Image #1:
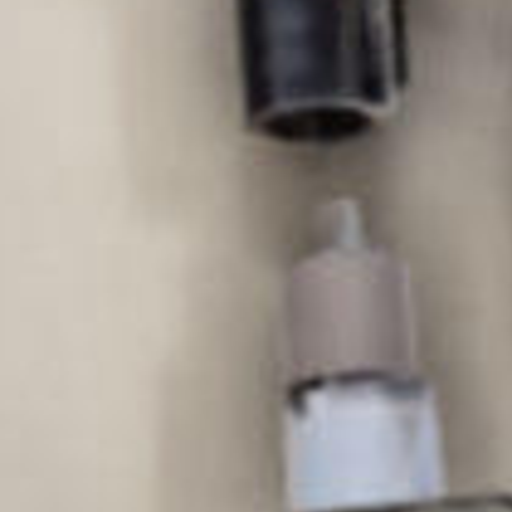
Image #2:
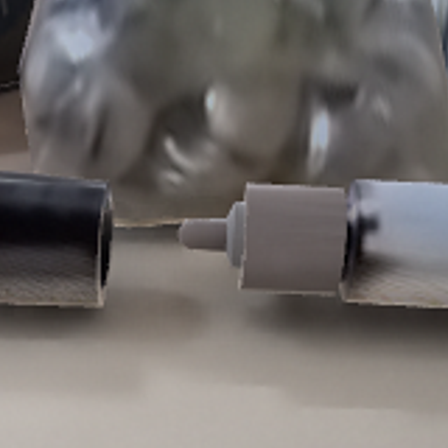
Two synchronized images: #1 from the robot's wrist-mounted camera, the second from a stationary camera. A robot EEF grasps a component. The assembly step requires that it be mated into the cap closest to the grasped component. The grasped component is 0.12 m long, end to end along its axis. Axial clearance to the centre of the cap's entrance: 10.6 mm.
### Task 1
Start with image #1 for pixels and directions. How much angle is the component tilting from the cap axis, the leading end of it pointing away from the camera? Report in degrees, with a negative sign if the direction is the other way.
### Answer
1
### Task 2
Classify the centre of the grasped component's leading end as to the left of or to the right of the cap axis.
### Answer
right
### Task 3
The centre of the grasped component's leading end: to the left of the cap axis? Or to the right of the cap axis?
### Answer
right
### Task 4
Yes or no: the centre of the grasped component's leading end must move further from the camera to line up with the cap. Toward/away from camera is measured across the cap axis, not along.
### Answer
yes
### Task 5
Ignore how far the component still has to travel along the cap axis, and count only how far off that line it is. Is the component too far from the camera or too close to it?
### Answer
Too close to the camera, by 2.0 mm.
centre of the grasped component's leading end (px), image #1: (337, 198)
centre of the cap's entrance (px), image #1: (318, 123)
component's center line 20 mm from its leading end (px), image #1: (350, 355)
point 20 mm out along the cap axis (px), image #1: (328, 276)
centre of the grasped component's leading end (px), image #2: (178, 234)
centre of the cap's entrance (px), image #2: (105, 245)
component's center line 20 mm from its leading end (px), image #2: (313, 241)
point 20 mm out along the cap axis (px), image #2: (240, 255)
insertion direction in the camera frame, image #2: [-1.00, -0.08, 0.05]
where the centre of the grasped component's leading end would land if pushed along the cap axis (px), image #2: (107, 228)
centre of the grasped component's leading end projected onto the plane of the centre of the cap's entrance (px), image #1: (332, 117)
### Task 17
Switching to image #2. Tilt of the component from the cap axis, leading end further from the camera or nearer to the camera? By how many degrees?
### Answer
nearer, 1°
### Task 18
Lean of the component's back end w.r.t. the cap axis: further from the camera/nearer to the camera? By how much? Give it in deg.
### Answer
further, 1°
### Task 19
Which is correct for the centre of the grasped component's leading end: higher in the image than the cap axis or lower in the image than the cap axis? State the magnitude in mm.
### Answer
higher, 2.5 mm
